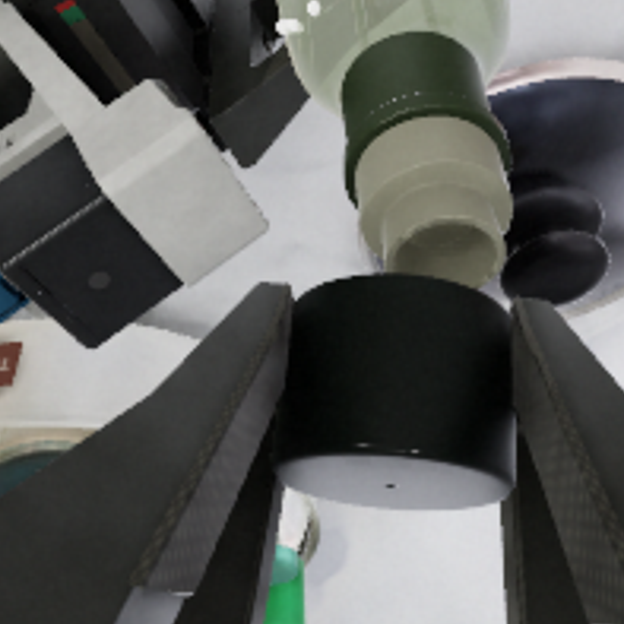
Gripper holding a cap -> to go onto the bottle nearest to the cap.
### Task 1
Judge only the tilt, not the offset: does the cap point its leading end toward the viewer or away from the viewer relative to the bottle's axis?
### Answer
toward
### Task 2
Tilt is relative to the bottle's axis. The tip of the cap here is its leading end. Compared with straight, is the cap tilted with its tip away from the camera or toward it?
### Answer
It's tilted with its tip toward the camera.
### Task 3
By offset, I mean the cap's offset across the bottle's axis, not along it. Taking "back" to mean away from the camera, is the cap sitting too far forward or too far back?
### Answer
too far forward
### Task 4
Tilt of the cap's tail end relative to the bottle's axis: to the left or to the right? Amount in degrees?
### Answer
12.3 degrees left
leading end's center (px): (401,323)
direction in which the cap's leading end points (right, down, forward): [0.08, -0.89, 0.46]
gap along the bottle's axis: 15 mm
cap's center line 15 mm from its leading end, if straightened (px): (416,418)
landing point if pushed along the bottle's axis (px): (388,242)
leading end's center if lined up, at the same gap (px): (463,341)
